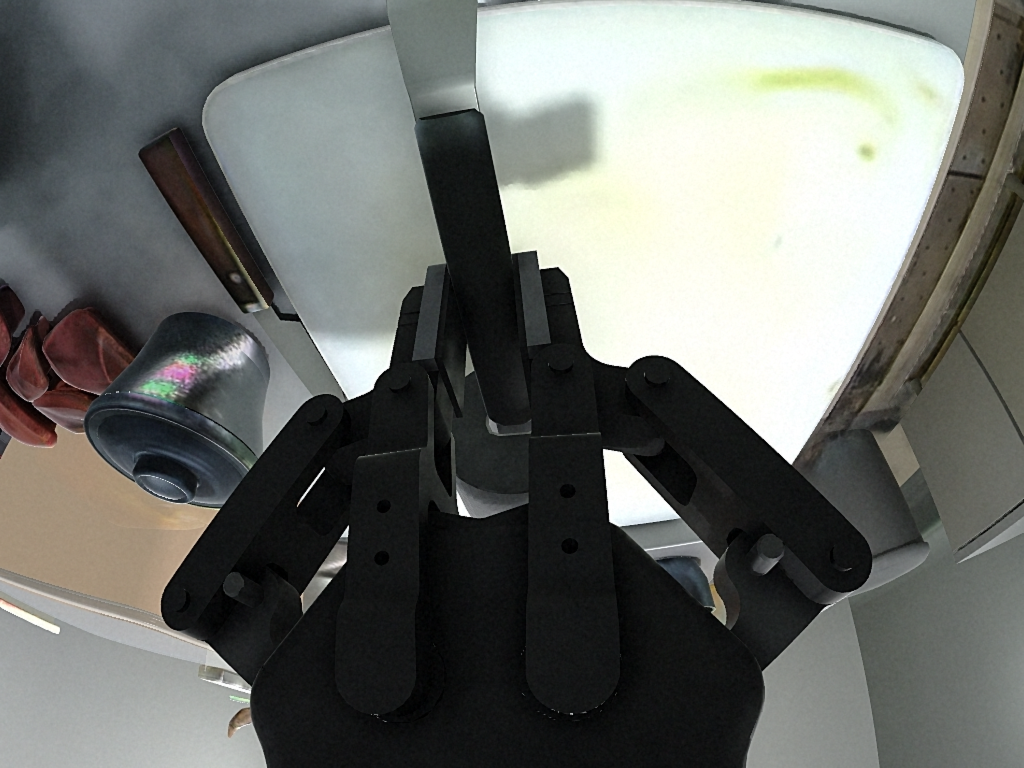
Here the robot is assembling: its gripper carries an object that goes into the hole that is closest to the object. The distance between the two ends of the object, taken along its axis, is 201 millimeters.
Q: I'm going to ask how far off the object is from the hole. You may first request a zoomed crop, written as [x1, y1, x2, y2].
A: [330, 240, 630, 540]
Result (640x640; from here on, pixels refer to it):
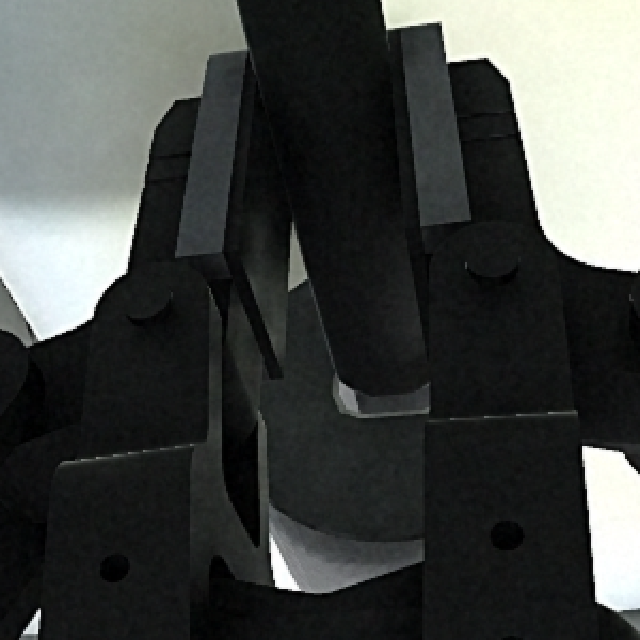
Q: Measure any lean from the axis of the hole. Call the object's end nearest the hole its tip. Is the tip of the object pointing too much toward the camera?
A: Yes
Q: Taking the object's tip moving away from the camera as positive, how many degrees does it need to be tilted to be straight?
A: 4°
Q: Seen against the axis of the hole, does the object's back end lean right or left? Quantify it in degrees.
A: 1 degree left
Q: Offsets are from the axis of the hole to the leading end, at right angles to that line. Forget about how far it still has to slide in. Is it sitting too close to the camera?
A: Yes
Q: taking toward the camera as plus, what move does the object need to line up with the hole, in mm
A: -8.3 mm
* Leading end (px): (392, 377)
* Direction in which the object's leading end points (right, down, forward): [0.14, 0.67, 0.73]
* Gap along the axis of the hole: 13.2 mm
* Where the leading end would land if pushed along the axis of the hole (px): (401, 421)
